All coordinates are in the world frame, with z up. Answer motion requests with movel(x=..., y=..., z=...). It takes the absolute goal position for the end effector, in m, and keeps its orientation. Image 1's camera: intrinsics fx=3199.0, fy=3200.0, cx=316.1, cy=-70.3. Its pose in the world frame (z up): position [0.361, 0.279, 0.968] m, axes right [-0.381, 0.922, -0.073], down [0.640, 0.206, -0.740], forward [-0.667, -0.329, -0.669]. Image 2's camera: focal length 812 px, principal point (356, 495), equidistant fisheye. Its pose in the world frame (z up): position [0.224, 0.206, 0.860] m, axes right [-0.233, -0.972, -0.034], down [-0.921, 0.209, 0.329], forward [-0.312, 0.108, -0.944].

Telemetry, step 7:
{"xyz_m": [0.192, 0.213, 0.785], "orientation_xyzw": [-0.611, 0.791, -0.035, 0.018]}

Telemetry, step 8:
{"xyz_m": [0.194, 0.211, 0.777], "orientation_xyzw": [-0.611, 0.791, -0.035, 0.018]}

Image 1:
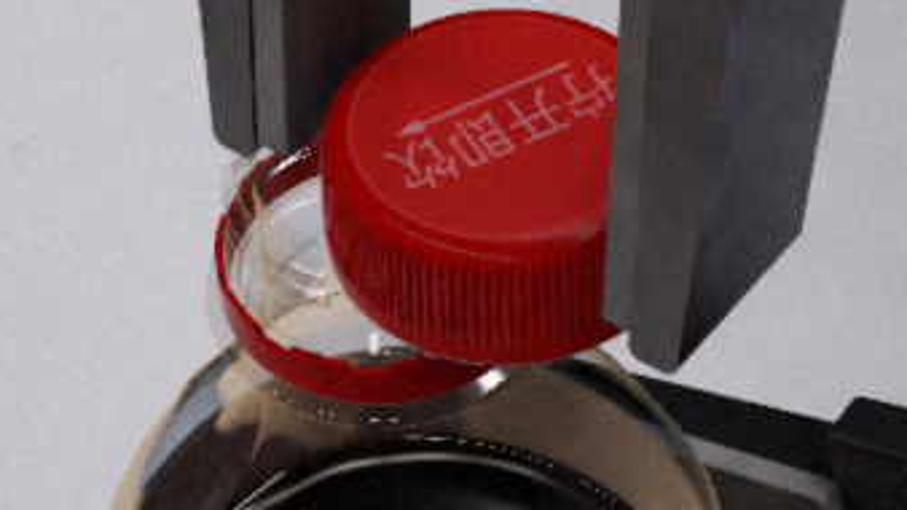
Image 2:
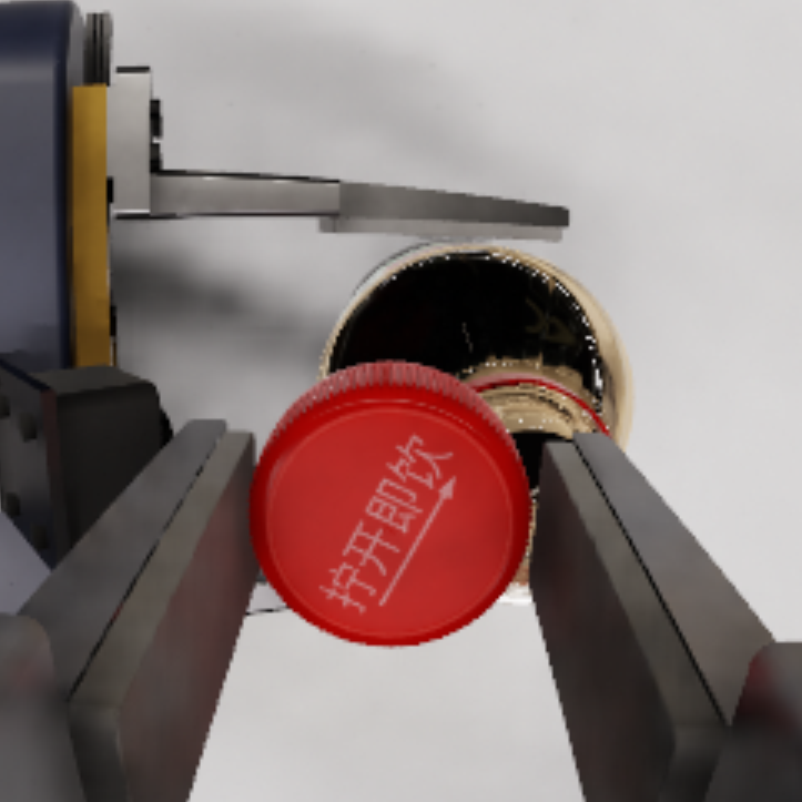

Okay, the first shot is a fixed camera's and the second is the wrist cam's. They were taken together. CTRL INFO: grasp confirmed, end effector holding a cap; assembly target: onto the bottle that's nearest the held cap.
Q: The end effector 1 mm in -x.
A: movel(x=0.193, y=0.211, z=0.777)
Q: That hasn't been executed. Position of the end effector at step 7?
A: [0.192, 0.213, 0.785]
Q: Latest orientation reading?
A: [-0.611, 0.791, -0.035, 0.018]
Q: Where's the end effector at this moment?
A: [0.194, 0.211, 0.777]
